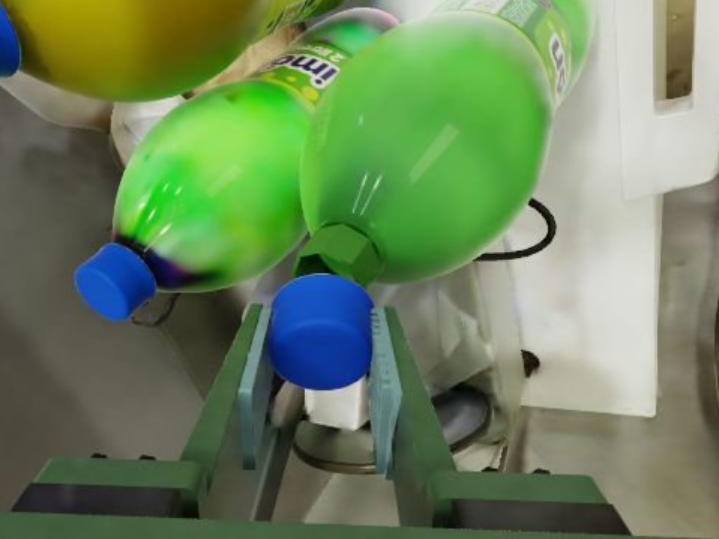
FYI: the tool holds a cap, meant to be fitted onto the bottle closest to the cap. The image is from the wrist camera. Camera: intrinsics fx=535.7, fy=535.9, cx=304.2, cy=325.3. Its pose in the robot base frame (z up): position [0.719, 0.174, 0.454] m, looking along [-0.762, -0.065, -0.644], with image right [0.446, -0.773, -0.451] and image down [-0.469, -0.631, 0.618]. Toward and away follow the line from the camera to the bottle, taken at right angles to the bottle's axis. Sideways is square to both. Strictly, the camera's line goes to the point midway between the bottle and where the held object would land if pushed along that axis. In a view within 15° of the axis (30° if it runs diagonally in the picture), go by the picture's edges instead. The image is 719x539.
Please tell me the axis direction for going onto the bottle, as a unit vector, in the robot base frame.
[0.00, 0.00, -1.00]
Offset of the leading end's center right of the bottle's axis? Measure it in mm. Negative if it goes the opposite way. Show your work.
Leading end at (322,314), bottle at (325,282)
Gap along the axis ≈ 12.0 mm
Pushed straight on, it lands at (339,291)
Its miss has a component of 16.5 px right
Scale that way ≈ 3.17 px/mm
Offset = 16.5 / 3.17 = 5.2 mm
Final answer: 5.2
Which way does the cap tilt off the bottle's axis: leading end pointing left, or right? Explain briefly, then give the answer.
Leading end at (322,314)
10 mm back along its center line: (321,338)
If it were straight, that would be at (307,335)
The difference has a component of 12.7 px right
At about 3.47 px/mm, that's 12.7 / 3.47 = 3.7 mm
Its back end leans asin(3.7 / 10) = 22° that way, so its leading end points left
Final answer: Left
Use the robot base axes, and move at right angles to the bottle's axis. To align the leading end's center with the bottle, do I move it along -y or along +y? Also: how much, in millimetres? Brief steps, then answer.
Move right ≈ -5.2 mm, along [0.08, -1.00, 0.00]
Move farther from the camera ≈ 0.2 mm, along [-1.00, -0.08, 0.00]
y: -5.2 × -1.0 + 0.2 × -0.08 = 5.2 mm
Final answer: 5.2 mm +y
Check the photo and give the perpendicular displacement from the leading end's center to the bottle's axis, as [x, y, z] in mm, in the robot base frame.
[-0.7, 5.2, 0.0]
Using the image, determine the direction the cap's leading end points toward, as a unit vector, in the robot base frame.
[-0.19, 0.35, -0.92]
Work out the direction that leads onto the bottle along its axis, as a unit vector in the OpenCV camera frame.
[0.45, -0.62, 0.64]
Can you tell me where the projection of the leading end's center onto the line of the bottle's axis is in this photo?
(308,304)
